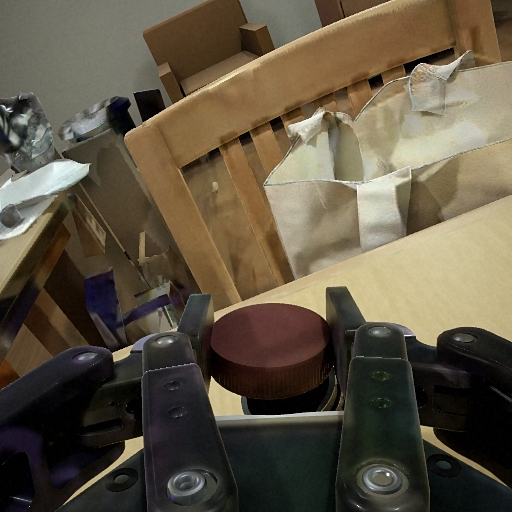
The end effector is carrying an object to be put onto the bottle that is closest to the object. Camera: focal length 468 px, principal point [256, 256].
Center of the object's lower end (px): [270, 358]
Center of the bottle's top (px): [286, 386]
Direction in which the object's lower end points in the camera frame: [0.05, 0.93, 0.37]
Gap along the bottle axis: 14 mm
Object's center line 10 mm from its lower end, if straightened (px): [259, 338]
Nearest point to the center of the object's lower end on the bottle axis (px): [271, 358]
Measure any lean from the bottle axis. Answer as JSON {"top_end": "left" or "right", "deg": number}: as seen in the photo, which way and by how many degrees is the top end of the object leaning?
{"top_end": "right", "deg": 21.4}
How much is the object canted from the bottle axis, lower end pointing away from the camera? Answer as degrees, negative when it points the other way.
-4.6
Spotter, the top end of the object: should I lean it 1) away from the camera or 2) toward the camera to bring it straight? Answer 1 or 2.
2
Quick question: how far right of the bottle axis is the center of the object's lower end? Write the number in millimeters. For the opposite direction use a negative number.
0
